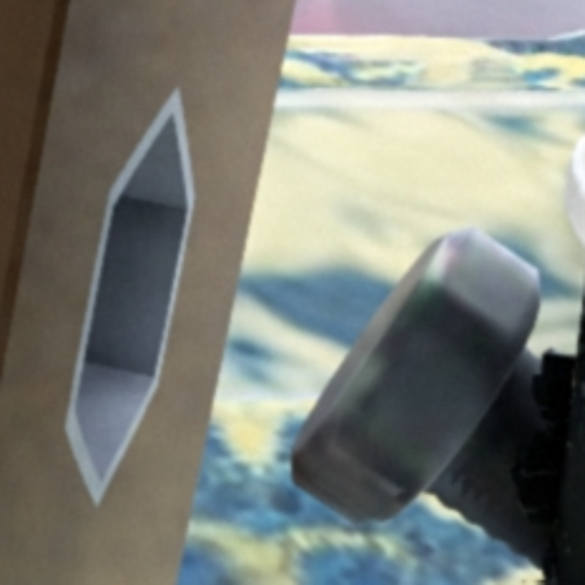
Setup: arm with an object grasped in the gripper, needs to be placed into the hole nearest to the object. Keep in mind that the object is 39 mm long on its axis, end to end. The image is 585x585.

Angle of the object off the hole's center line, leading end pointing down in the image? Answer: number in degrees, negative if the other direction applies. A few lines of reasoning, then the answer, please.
Leading end at (363, 345)
10 mm back along its center line: (483, 426)
If it were straight, that would be at (507, 376)
The difference has a component of 53.8 px down in the image
At about 14.6 px/mm, that's 53.8 / 14.6 = 3.7 mm
Its rear end leans asin(3.7 / 10) = 22° that way, so its leading end points up in the image
=> -22

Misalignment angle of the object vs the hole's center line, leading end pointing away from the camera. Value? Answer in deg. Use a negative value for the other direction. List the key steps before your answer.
If it were straight, the object would be seen about 86° from end-on
It's seen about 94° from end-on
Its rear end leans 94 - 86 = 8° away from the camera, so its leading end points toward the camera
=> -8

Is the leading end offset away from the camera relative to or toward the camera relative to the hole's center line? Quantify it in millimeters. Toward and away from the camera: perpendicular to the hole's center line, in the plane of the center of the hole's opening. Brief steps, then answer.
Leading end at (363, 345), hole at (136, 301)
Gap along the axis ≈ 16.8 mm
Pushed straight in, it lands at (132, 295)
Its miss has a component of 5.1 px toward the camera
Scale that way ≈ 2.99 px/mm
Offset = 5.1 / 2.99 = 1.7 mm
=> 1.7 mm toward

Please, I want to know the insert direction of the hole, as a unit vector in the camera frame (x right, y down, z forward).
[-0.95, -0.22, 0.21]

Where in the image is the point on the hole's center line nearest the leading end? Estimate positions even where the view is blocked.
(364, 350)
